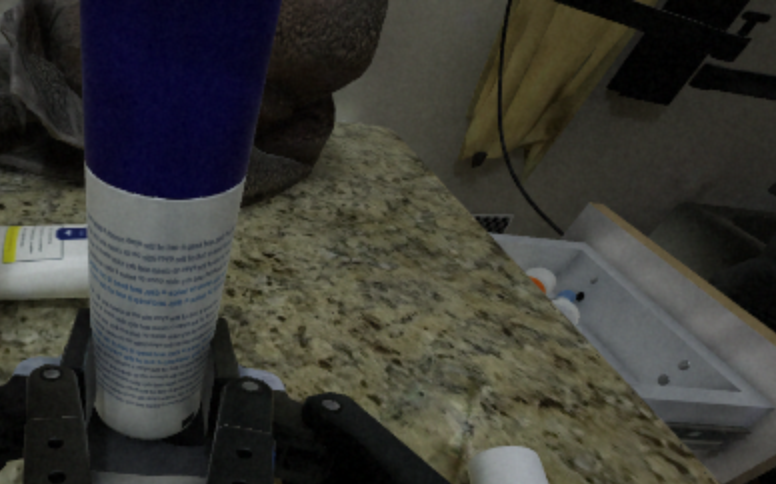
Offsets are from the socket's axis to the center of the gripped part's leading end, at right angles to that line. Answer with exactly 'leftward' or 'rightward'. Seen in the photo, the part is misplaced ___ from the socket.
leftward

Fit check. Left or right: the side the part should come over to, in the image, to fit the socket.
Right

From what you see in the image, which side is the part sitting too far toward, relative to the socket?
The left

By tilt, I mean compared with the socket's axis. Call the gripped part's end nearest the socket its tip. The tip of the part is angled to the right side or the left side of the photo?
It is angled to the right side.

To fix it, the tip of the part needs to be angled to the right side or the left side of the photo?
It needs to be angled to the left side.

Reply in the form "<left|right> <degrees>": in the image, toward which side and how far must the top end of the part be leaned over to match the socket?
right 3

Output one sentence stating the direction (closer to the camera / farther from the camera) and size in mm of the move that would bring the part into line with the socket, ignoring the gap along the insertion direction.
Move it 4.3 mm farther from the camera.

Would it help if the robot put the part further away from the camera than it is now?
Yes

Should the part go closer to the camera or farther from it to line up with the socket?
Farther
